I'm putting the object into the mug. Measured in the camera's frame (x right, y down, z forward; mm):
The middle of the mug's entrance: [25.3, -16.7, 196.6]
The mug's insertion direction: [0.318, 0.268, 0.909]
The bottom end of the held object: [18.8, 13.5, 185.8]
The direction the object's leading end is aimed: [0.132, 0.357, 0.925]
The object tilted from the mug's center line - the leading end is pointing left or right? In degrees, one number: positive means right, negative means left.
-11

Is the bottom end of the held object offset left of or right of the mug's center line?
Left

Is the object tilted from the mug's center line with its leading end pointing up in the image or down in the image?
Down

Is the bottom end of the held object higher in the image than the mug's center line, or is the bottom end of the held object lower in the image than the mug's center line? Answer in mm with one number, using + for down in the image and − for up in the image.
32
